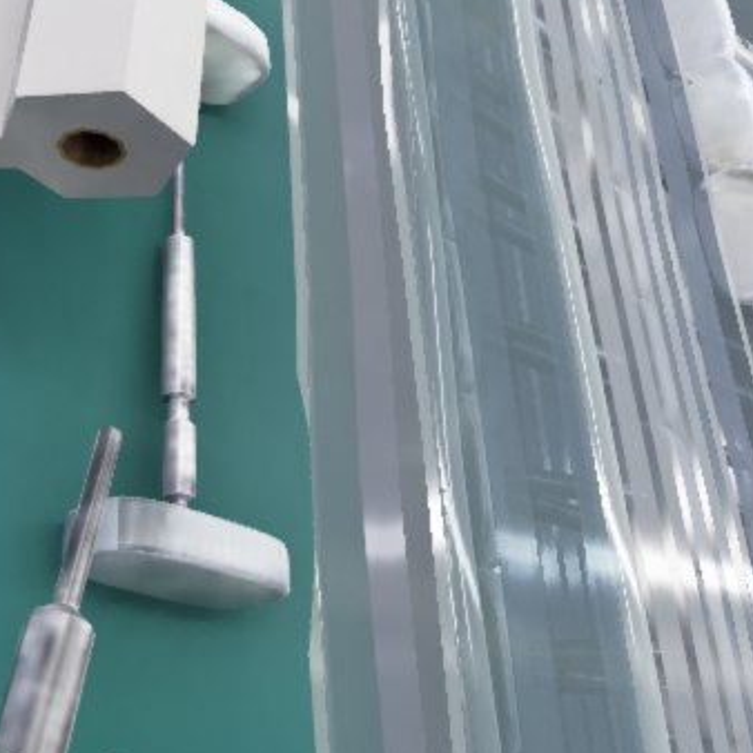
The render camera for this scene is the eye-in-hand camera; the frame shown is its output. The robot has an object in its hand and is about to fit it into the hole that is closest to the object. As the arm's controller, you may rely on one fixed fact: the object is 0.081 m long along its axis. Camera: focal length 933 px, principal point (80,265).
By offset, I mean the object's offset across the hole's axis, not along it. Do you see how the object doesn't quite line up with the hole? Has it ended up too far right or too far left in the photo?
It's ended up too far right.

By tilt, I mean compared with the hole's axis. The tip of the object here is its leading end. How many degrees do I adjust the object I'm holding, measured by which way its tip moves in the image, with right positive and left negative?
-7°

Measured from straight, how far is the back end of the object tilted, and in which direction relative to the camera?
13°, toward the camera

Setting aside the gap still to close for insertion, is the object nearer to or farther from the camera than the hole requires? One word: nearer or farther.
nearer
